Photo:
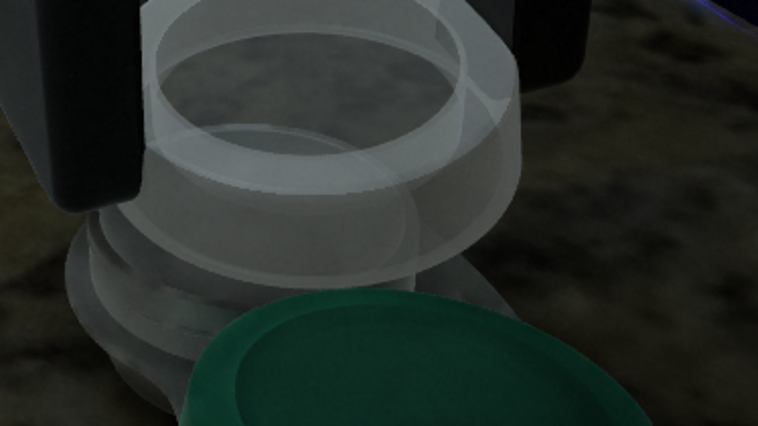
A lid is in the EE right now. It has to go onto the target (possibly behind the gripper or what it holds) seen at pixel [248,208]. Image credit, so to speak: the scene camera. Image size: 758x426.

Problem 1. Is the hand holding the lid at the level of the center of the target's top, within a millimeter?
no
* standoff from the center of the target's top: 8.7 mm
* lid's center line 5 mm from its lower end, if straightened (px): (304, 93)
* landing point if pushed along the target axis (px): (300, 234)
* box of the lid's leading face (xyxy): [100, 25, 520, 292]
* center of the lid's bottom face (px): (302, 146)
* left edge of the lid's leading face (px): (100, 144)
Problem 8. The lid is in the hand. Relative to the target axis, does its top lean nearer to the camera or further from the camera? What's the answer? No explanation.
nearer
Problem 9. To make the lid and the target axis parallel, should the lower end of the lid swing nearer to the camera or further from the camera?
nearer
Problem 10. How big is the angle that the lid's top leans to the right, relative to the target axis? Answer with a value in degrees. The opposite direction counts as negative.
-1
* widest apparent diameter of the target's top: 330 px
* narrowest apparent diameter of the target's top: 188 px
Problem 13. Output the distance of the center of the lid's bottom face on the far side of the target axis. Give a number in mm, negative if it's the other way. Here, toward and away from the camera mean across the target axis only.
-3.4
